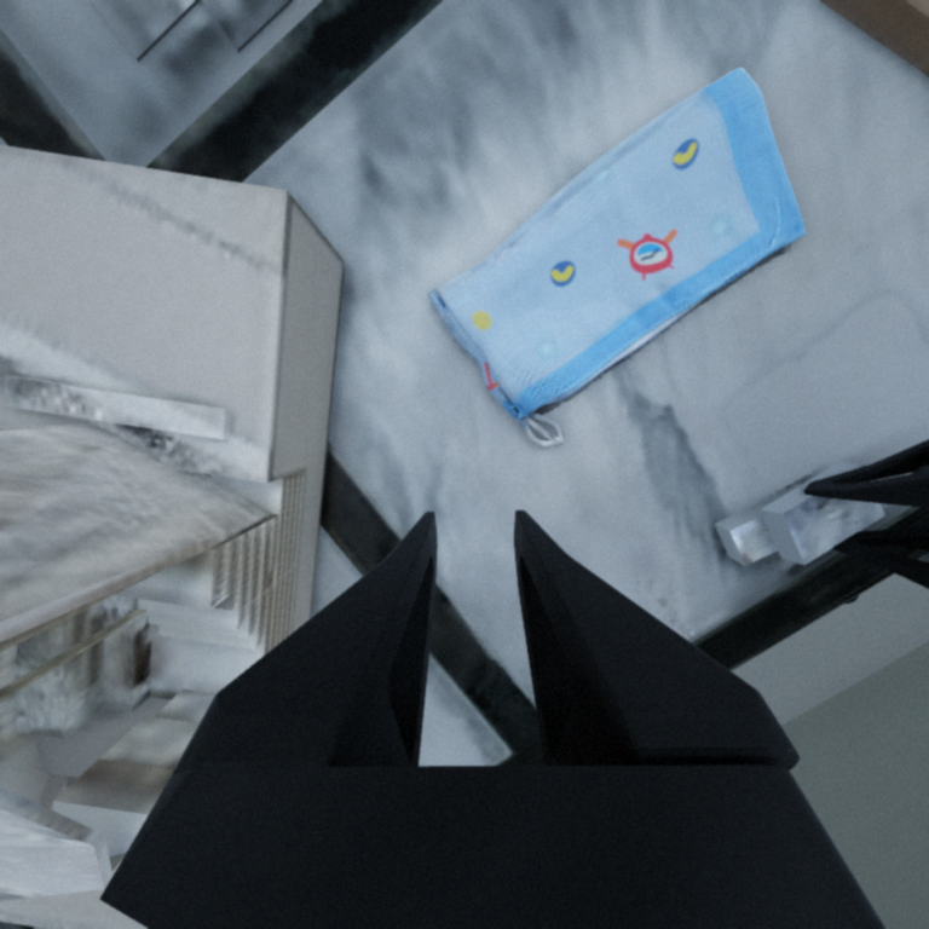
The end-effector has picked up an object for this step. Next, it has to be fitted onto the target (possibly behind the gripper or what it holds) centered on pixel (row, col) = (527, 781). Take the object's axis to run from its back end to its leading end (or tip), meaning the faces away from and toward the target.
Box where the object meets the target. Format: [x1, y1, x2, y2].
[689, 380, 929, 620]
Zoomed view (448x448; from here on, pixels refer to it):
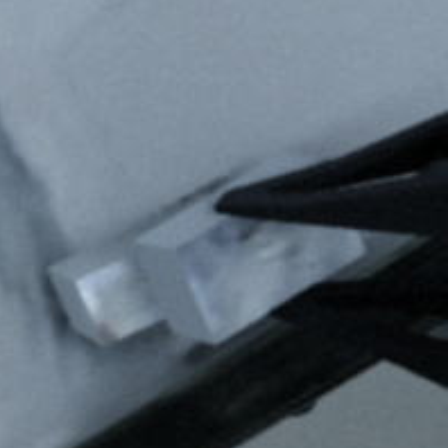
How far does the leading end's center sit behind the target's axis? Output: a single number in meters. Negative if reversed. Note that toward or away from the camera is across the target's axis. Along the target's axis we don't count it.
0.007
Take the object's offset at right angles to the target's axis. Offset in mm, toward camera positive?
-7 mm
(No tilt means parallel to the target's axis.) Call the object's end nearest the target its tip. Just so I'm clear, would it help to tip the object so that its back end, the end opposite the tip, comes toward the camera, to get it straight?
Yes
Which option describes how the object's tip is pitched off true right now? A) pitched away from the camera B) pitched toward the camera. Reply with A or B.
B
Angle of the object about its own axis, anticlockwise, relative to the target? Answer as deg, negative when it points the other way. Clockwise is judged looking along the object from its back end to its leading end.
0
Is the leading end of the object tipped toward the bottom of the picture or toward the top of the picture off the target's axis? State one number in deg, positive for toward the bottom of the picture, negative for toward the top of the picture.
7
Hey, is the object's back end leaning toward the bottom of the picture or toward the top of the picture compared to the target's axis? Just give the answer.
up
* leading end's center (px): (224, 242)
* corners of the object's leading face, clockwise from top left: (131, 241), (277, 154), (314, 244), (171, 331)
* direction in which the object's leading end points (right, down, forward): [-0.11, -0.06, 0.99]
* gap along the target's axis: 0.008 m
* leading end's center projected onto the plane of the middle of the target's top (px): (207, 238)
